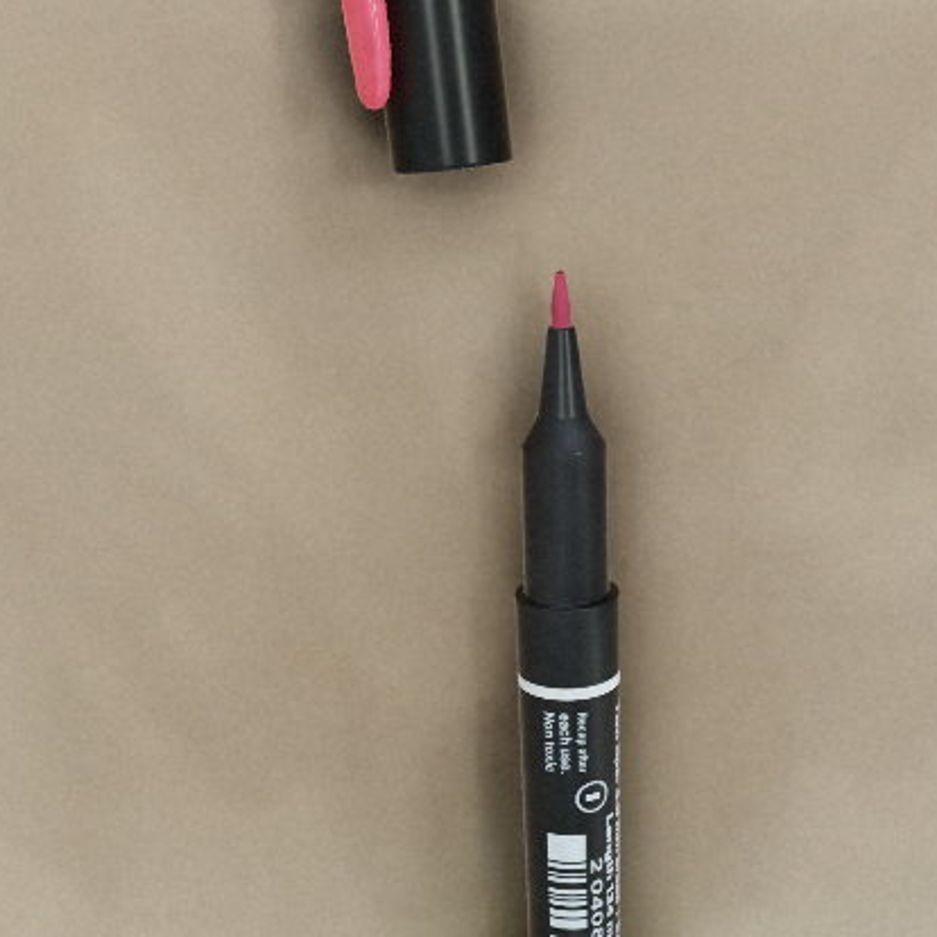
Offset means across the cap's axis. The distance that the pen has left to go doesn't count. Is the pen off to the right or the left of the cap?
It's off to the right.
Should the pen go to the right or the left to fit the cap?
It should go to the left.
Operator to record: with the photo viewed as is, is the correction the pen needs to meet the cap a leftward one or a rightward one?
Leftward
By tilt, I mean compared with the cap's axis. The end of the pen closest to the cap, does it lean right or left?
It leans right.
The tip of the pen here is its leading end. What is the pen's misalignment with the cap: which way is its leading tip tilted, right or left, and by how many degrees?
Right, 4 degrees
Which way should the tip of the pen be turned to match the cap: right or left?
Left
